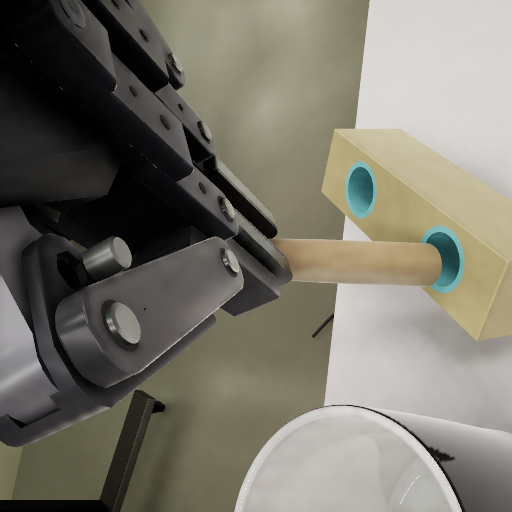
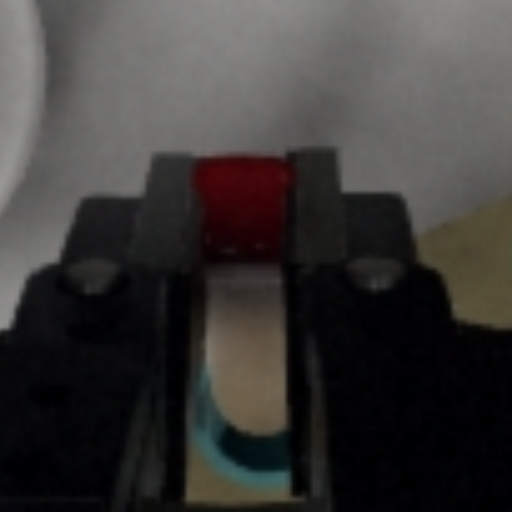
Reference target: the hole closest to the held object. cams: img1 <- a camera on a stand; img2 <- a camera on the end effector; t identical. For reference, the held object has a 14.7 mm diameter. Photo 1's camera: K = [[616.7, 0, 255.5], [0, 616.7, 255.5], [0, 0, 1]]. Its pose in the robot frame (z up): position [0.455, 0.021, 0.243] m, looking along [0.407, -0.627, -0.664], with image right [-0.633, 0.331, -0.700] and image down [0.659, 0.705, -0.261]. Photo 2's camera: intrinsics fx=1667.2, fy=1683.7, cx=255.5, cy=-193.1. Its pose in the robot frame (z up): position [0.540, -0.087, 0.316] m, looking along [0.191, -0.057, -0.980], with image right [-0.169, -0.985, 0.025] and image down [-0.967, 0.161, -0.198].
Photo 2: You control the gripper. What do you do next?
Swing the held object's back end 9° to the far side, pivoting on its leading end. Move the held object 1.8 mm to the near side. Then slide it straight in.
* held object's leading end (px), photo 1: [425, 265]
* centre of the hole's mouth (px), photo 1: [440, 259]
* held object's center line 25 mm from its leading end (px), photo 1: [368, 262]
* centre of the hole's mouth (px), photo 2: [267, 406]
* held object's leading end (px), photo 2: [261, 380]
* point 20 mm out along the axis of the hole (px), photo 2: [260, 354]
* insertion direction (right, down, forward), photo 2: [0.06, 0.63, 0.77]
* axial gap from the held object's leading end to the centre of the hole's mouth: 5.6 mm
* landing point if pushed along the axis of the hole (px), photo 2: [263, 395]
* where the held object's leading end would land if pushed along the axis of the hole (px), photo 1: [438, 263]
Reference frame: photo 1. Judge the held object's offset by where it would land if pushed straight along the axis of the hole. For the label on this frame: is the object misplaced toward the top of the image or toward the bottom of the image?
Bottom
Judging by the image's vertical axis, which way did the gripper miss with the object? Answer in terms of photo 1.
Down
